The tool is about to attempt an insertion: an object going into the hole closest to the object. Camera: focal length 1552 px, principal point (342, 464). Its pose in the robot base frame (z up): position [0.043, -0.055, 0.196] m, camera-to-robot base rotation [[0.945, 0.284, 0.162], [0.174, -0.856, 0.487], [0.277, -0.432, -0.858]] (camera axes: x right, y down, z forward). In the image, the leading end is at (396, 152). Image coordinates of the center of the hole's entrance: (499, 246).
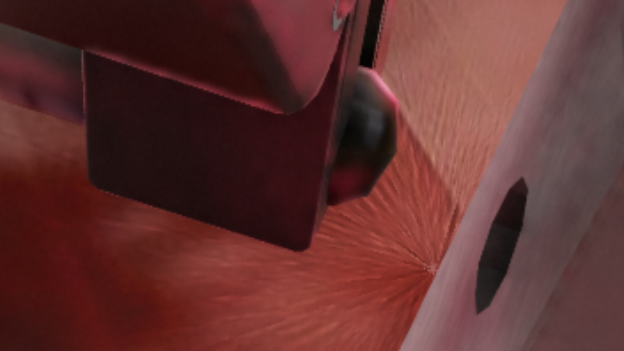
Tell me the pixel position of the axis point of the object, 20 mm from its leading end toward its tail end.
(192, 87)
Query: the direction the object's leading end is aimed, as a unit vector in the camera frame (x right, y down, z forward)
[0.95, 0.32, -0.06]
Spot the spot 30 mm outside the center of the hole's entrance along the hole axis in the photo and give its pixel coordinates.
(206, 149)
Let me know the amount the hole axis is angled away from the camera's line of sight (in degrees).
78 degrees
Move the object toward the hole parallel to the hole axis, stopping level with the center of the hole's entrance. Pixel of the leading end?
(530, 198)
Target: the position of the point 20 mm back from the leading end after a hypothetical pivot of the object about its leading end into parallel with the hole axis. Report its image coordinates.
(188, 82)
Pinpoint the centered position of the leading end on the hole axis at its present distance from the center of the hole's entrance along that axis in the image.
(370, 203)
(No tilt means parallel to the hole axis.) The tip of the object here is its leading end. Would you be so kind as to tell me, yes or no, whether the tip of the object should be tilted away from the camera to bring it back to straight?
Yes
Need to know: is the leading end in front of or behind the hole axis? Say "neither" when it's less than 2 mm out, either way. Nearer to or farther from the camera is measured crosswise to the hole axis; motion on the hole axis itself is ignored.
in front
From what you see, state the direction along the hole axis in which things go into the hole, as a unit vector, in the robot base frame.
[1.00, 0.00, 0.00]
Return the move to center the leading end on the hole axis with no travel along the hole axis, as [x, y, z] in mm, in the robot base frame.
[0.0, -0.1, -8.0]
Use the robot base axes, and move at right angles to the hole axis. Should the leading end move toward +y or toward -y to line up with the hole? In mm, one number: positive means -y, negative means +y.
0.1
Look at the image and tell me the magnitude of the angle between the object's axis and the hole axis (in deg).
13 degrees
